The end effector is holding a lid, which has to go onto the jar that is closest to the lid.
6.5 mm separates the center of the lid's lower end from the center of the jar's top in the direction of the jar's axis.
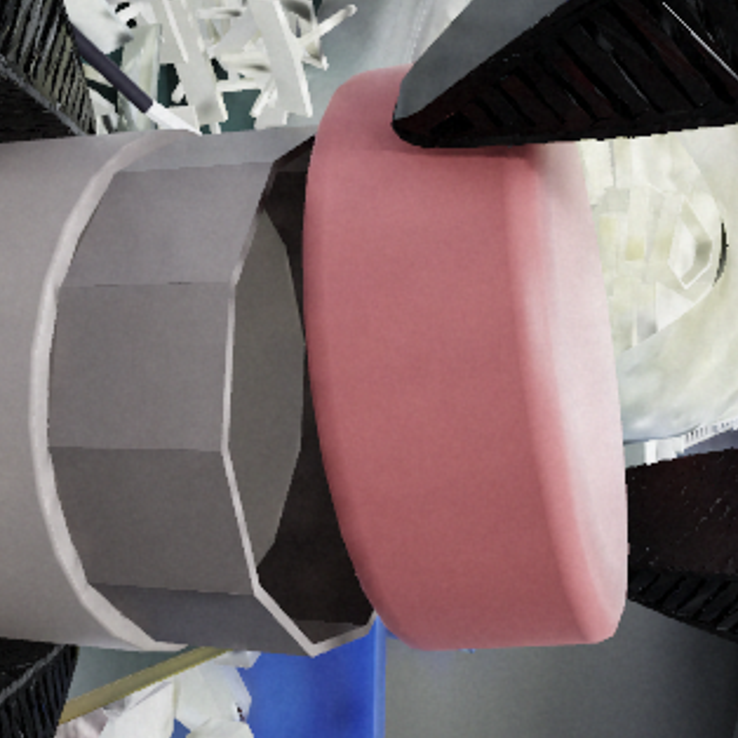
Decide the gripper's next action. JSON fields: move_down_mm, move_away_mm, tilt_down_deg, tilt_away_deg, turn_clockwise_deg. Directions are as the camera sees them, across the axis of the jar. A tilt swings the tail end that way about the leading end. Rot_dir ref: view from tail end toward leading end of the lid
{"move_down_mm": 4.1, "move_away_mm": -3.0, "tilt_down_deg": 6, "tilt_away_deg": -5, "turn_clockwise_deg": 0}
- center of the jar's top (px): (350, 383)
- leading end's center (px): (401, 354)
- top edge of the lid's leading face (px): (373, 83)
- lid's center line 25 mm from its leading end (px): (577, 333)
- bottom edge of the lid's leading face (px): (431, 643)
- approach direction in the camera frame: [-0.94, 0.03, 0.35]
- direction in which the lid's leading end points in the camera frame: [-0.96, 0.14, 0.25]
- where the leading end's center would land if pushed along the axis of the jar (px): (358, 354)
